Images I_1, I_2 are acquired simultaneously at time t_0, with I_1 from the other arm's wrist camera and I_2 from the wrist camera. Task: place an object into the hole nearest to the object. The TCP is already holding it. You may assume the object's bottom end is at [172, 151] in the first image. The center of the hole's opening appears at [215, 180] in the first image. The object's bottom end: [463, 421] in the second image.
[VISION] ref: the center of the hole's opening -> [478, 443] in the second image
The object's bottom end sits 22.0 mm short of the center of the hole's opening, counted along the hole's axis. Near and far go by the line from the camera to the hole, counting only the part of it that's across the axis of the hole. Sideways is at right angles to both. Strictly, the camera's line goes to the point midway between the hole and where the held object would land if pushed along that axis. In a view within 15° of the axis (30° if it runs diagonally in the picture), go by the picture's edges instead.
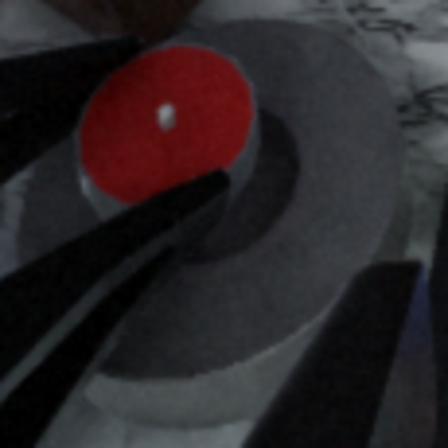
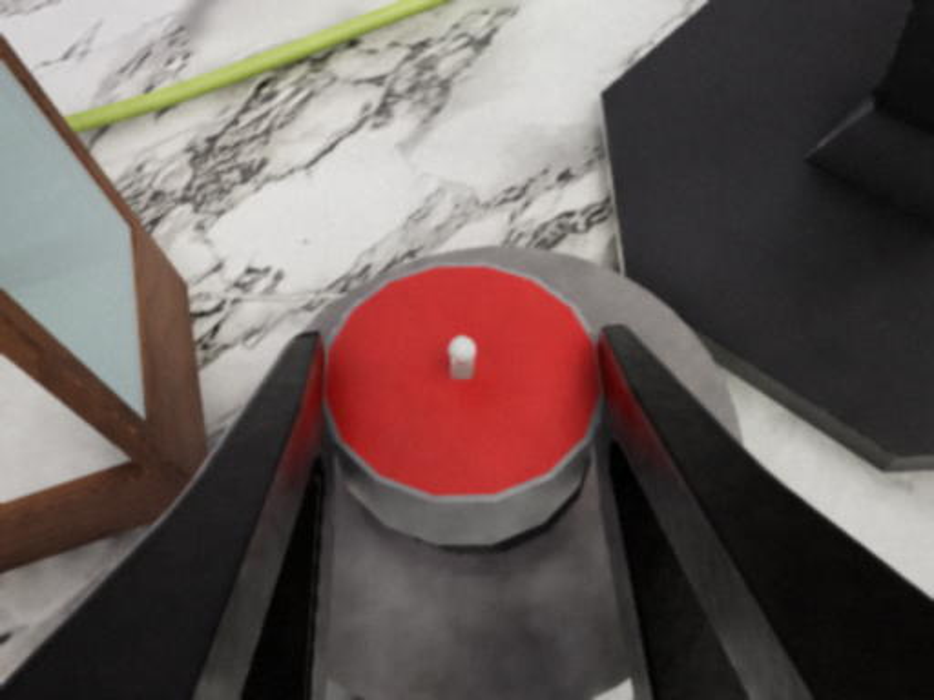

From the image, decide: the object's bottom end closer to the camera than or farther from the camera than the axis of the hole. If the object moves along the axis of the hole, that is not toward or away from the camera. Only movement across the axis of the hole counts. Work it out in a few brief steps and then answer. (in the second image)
The second image: bottom at [463, 421], hole at [478, 443]
The first image: bottom at [172, 151], hole at [215, 180]
Let g be the gap along the axis, d the offset away from the second image's camera, and s the offset to the right in the second image
s ≈ -1.4 mm
In the second image it looks 3.7 mm out along the axis: 0.44 g + 0.9 d + 0.01 s = 3.7
In the first image it looks -6.5 mm across the axis (right is positive): 0.9 d + 0.43 s = -6.5
Solving: g = 21.8 mm, d = -6.6 mm
Final answer: Closer

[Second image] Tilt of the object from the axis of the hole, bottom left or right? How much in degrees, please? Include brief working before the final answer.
Bottom at [463, 421]
20 mm back along its center line: [461, 343]
If it were straight, that would be at [440, 351]
The difference has a component of 22.6 px right
At about 7.92 px/mm, that's 22.6 / 7.92 = 2.9 mm
Its upper end leans asin(2.9 / 20) = 8° that way, so its bottom points left
Final answer: Left, 8 degrees
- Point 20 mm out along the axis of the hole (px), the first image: [200, 136]
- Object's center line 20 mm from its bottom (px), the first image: [165, 109]
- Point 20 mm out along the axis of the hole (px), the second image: [462, 388]
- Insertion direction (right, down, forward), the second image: [0.14, 0.52, 0.84]
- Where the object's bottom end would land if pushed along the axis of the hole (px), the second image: [481, 478]
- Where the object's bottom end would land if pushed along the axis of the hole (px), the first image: [190, 199]

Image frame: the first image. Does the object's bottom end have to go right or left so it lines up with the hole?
Right
